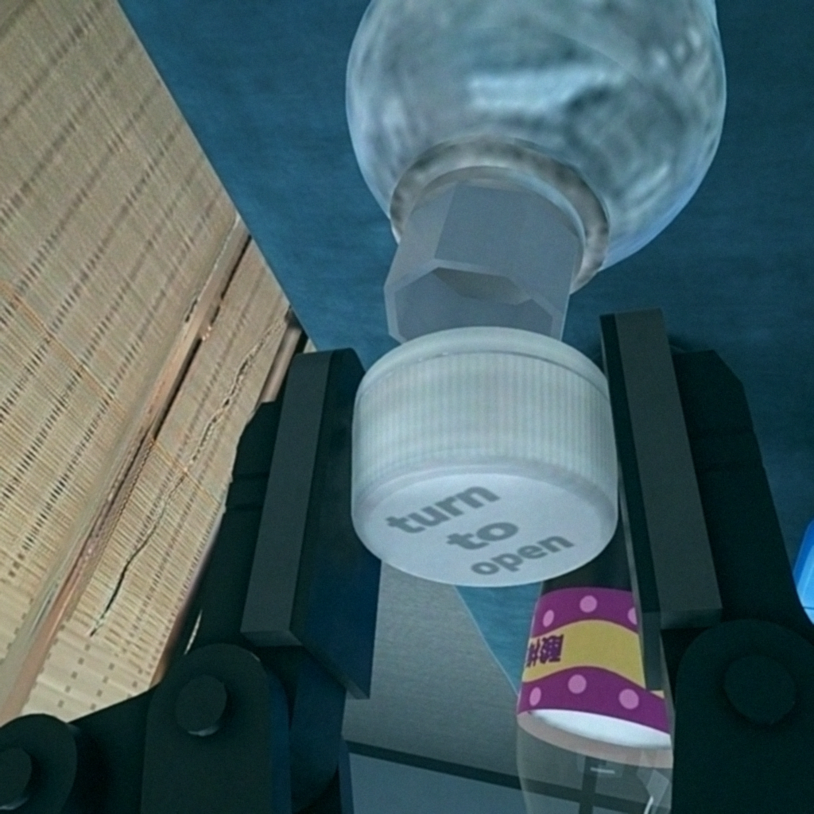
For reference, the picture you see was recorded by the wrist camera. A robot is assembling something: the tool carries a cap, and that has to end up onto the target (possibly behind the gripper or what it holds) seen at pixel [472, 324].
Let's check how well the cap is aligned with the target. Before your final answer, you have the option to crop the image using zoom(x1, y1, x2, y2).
zoom(324, 200, 814, 690)
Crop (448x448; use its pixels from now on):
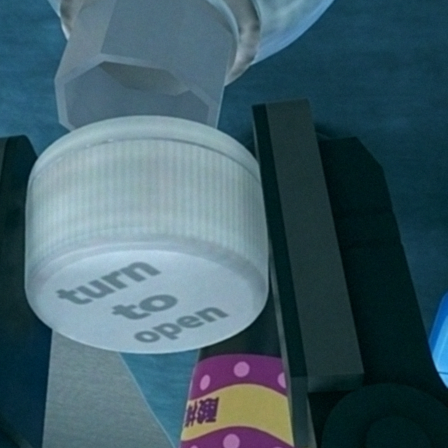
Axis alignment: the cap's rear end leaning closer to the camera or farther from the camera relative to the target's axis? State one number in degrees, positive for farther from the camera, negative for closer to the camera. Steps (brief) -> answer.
If it were straight, the cap would be seen about 58° from end-on
It's seen about 53° from end-on
Its rear end leans 58 - 53 = 5° closer to the camera, so its leading end points farther from the camera
Final answer: -5
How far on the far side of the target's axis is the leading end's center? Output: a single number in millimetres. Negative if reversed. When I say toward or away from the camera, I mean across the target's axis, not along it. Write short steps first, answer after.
Leading end at (144, 193), target at (135, 113)
Gap along the axis ≈ 14.7 mm
Pushed straight on, it lands at (164, 108)
Its miss has a component of 11.6 px closer to the camera
Scale that way ≈ 4.33 px/mm
Offset = 11.6 / 4.33 = 2.7 mm
Final answer: -2.7
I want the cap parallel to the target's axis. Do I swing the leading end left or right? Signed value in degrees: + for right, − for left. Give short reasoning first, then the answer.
Leading end at (144, 193)
10 mm back along its center line: (144, 257)
If it were straight, that would be at (129, 258)
The difference has a component of 14.6 px right
At about 8.0 px/mm, that's 14.6 / 8.0 = 1.8 mm
Its rear end leans asin(1.8 / 10) = 10° that way, so its leading end points left
Final answer: +10
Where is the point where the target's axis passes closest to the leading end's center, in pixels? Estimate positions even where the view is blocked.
(113, 196)
